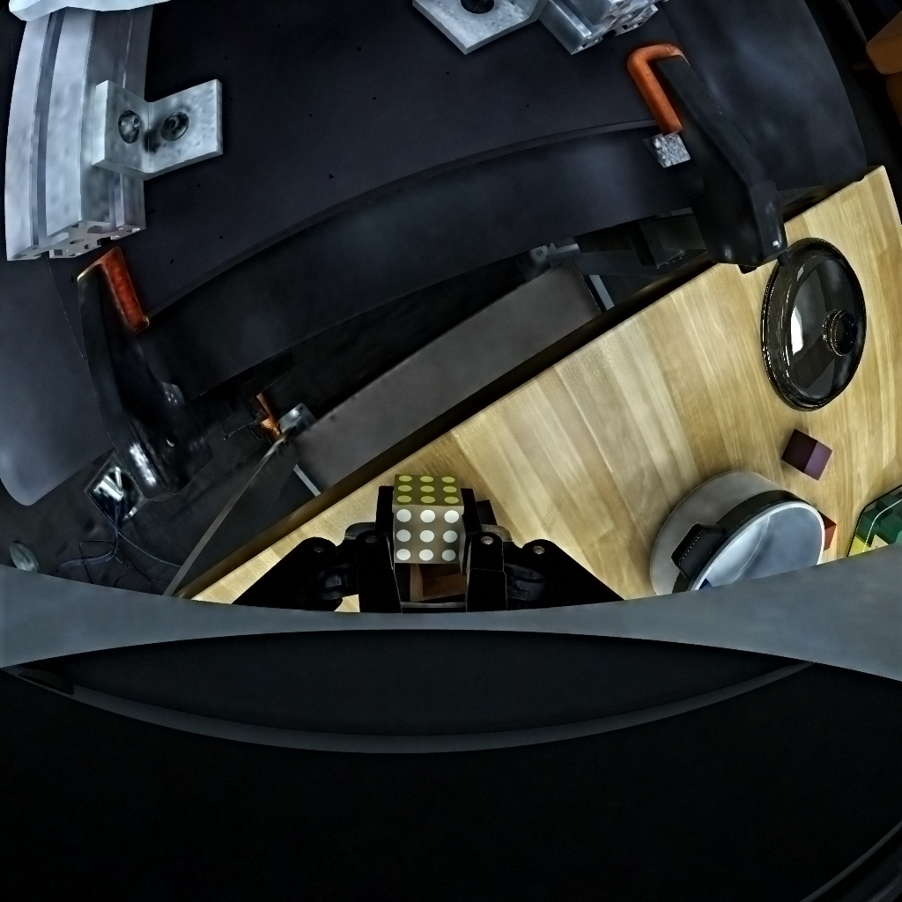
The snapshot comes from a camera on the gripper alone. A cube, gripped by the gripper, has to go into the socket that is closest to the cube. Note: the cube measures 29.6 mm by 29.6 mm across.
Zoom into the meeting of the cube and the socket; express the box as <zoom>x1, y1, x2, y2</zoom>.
<zoom>310, 450, 540, 680</zoom>
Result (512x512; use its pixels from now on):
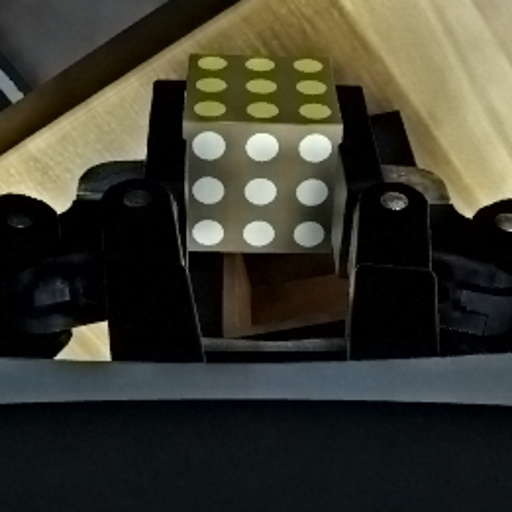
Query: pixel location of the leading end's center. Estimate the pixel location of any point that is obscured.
[256, 212]
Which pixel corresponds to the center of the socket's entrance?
[316, 261]
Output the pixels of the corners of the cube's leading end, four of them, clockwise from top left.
[188, 173], [321, 176], [333, 254], [182, 252]
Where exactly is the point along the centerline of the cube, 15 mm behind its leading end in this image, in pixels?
[258, 150]
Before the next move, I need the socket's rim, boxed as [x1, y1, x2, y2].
[234, 201, 410, 328]
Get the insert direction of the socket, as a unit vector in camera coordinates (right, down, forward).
[0.16, 0.91, 0.38]
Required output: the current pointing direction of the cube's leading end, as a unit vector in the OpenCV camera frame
[-0.06, 0.93, 0.37]
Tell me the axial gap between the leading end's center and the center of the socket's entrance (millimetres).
10.5
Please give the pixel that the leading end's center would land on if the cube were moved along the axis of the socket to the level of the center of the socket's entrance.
[265, 251]
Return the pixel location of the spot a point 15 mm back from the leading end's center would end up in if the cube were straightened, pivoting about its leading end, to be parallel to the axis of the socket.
[242, 152]
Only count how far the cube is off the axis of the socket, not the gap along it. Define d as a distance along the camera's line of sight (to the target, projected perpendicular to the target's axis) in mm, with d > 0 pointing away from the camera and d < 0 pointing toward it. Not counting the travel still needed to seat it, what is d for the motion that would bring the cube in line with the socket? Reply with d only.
-7.4
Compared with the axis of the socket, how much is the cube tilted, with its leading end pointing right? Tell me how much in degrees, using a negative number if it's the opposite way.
-13
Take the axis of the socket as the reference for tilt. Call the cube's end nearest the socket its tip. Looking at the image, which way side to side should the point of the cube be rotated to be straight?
Right
